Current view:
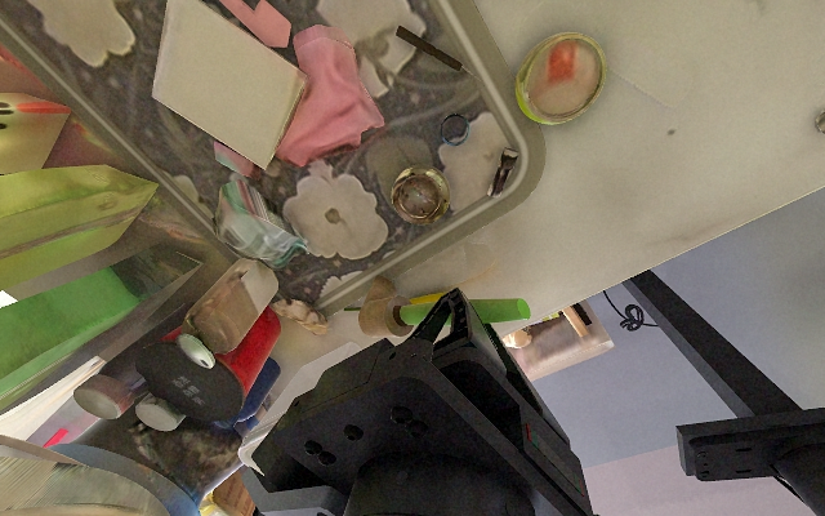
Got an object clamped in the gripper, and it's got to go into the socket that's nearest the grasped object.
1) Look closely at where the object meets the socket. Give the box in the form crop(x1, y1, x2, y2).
crop(350, 250, 480, 380)
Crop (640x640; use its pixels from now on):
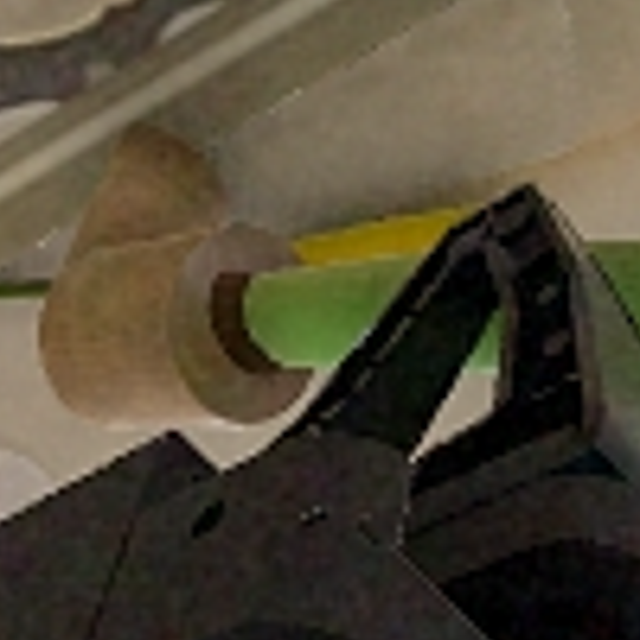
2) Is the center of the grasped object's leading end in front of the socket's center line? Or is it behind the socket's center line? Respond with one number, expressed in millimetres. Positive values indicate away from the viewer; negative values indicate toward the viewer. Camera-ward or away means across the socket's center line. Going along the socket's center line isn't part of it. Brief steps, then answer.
Leading end at [270, 321], socket at [248, 323]
Gap along the axis ≈ 5.0 mm
Pushed straight in, it lands at [250, 323]
Its miss has a component of 2.3 px away from the viewer
Scale that way ≈ 5.18 px/mm
Offset = 2.3 / 5.18 = 0.4 mm
Answer: 0.4
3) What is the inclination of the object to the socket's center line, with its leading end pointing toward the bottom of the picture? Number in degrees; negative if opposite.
-1
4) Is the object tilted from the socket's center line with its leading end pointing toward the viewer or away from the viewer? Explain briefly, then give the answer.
If it were straight, the object would be seen about 38° from end-on
It's seen about 31° from end-on
Its back end leans 38 - 31 = 7° toward the viewer, so its leading end points away from the viewer
Answer: Away
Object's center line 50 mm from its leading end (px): [478, 309]
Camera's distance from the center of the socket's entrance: 24.0 cm
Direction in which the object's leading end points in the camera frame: [-0.54, 0.18, 0.82]
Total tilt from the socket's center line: 7°
